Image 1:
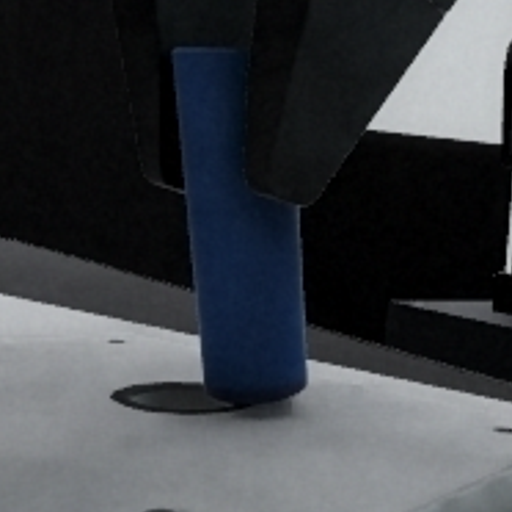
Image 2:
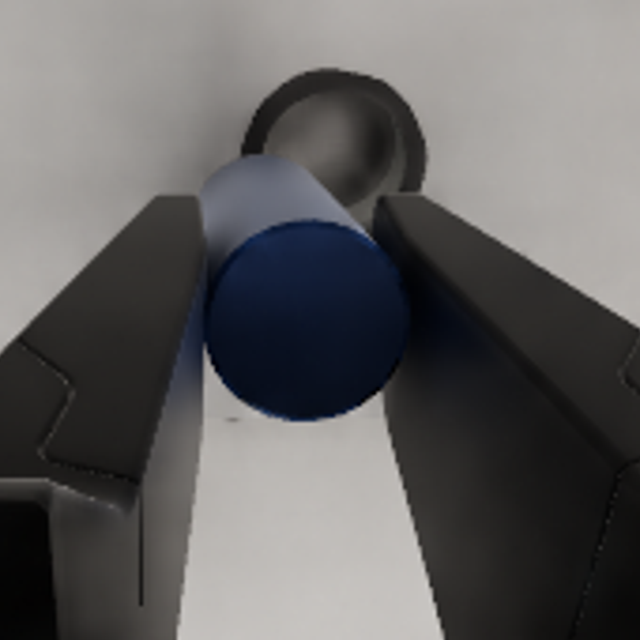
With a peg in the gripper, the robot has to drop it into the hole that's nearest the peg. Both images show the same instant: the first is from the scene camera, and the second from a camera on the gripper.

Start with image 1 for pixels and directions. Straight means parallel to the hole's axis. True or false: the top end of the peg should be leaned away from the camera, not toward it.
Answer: True

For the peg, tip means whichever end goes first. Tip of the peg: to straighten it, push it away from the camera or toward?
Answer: Toward

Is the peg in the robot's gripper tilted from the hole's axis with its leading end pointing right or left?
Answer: Right

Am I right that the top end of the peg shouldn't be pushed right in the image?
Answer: No

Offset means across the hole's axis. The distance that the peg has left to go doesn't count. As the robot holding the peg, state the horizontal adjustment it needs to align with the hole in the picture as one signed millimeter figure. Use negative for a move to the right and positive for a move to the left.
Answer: +10.8 mm

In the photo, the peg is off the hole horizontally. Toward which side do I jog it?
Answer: The left side
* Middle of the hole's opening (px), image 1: (186, 396)
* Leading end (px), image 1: (257, 387)
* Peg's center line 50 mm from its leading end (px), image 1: (230, 49)
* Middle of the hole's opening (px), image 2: (334, 162)
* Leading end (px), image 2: (260, 222)
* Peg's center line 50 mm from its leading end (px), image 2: (308, 321)
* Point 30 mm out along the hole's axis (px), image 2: (375, 250)
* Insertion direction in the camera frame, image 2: [0.01, -0.32, 0.95]
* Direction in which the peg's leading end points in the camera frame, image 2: [0.01, -0.15, 0.99]
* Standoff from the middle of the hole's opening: 2.2 mm
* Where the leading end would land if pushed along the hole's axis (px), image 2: (259, 216)
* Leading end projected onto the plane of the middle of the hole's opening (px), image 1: (256, 401)

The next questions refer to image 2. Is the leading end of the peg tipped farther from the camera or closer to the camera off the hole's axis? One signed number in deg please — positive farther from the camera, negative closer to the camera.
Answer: 9
